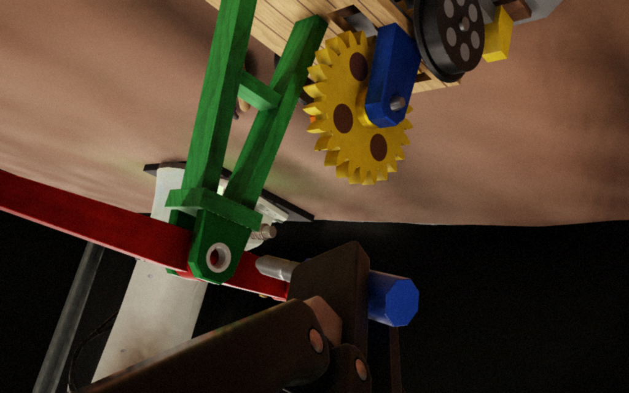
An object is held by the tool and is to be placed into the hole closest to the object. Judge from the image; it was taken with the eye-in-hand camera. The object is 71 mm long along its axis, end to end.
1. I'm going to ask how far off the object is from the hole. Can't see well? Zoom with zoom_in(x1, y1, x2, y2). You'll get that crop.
zoom_in(170, 180, 310, 320)
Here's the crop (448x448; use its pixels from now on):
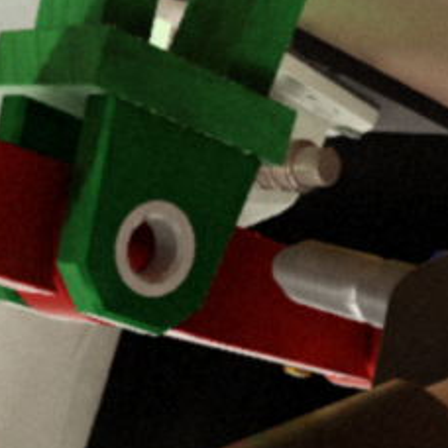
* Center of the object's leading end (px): (289, 266)
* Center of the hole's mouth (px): (155, 248)
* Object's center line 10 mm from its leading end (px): (336, 279)
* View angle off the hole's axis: 35°
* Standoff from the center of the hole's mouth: 29.3 mm
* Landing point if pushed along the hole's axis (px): (139, 252)
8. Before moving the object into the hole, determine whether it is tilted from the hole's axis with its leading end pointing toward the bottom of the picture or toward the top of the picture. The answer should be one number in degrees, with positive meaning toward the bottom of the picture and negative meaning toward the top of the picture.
-5
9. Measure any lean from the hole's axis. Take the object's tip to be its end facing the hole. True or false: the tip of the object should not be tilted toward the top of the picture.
True
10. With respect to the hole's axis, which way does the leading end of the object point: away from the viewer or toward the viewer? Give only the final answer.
Away
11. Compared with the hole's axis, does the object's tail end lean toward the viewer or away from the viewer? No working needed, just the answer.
Toward
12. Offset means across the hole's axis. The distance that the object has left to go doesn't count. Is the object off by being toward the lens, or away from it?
Toward the lens, 2.2 mm.
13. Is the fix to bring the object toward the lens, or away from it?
Away from the lens, 2.2 mm.
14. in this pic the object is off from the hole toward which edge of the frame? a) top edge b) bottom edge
b
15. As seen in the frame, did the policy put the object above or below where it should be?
Below
